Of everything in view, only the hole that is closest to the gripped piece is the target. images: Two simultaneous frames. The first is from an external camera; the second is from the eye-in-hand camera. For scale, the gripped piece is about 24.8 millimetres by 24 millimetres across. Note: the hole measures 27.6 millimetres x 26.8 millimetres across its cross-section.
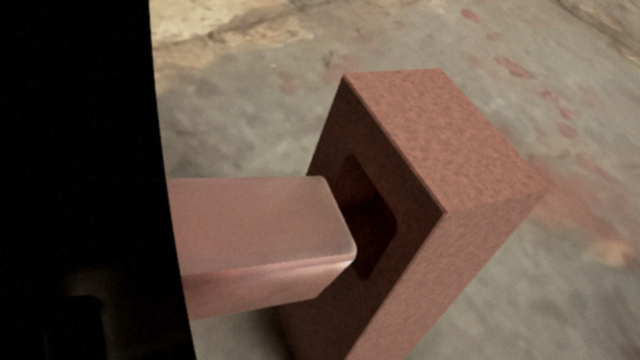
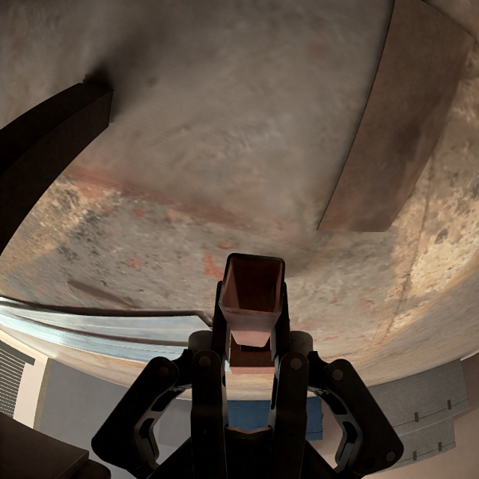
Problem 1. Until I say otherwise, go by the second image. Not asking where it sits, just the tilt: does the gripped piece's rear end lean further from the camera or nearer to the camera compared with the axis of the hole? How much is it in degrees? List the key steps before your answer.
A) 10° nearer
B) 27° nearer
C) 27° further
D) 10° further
If it were straight, the gripped piece would be seen about 20° from end-on
It's seen about 10° from end-on
Its rear end leans 20 - 10 = 10° nearer to the camera, so its leading end points further from the camera
Final answer: A
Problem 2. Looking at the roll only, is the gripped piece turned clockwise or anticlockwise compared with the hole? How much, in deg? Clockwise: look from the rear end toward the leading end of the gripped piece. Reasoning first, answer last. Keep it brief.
Across its leading end, its midline runs from (237, 329) to (266, 332)
Matched to the hole, that would run from (237, 330) to (266, 330)
So it's rolled about 7° clockwise
Final answer: clockwise, 7°
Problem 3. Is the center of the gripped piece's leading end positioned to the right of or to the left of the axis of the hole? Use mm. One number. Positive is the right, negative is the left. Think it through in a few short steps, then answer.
Leading end at (252, 331), hole at (255, 336)
Gap along the axis ≈ 14.1 mm
Pushed straight in, it lands at (252, 336)
Its miss has a component of 3.8 px to the left
Scale that way ≈ 1.17 px/mm
Offset = 3.8 / 1.17 = 3.2 mm
Final answer: -3.2
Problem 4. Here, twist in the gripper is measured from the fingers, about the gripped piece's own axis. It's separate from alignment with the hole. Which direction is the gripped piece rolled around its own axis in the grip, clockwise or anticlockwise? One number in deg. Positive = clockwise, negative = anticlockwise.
+6
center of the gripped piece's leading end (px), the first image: (316, 237)
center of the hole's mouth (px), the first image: (356, 218)
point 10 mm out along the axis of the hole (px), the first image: (325, 225)
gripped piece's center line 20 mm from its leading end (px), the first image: (247, 244)
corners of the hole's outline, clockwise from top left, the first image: (349, 148), (401, 224), (363, 286), (321, 213)
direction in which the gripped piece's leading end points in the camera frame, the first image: [0.81, -0.02, 0.59]
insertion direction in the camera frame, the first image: [0.86, -0.15, 0.49]
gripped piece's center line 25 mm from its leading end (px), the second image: (252, 325)
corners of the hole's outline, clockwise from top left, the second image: (240, 321), (271, 321), (271, 351), (239, 351)
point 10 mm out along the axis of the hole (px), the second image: (256, 332)
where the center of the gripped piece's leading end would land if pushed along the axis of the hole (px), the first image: (362, 227)
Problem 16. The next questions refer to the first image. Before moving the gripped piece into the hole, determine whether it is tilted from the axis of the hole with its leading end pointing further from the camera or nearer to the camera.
further
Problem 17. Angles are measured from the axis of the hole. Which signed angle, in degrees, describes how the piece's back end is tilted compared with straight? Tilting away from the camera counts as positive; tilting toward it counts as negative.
-8°
